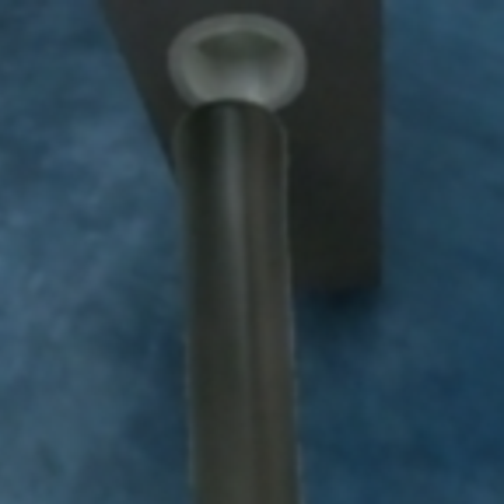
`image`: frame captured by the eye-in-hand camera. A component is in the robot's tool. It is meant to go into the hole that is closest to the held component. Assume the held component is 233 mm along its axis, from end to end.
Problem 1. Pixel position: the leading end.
(229, 131)
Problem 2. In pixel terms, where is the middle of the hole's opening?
(237, 68)
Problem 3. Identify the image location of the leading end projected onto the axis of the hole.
(240, 129)
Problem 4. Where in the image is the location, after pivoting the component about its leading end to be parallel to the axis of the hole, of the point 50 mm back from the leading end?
(237, 347)
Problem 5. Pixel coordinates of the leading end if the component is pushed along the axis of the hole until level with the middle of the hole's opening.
(227, 69)
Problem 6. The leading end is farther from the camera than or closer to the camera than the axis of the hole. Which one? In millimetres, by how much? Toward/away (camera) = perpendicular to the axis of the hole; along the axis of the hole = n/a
0 mm
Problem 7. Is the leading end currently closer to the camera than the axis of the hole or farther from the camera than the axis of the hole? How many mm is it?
0 mm
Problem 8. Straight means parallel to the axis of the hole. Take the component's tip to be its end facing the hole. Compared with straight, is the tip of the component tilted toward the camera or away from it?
The tip is tilted 6° toward the camera.
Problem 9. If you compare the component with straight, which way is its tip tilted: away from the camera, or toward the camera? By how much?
Toward the camera, 6 degrees
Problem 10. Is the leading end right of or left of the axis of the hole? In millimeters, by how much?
Left, 2 mm
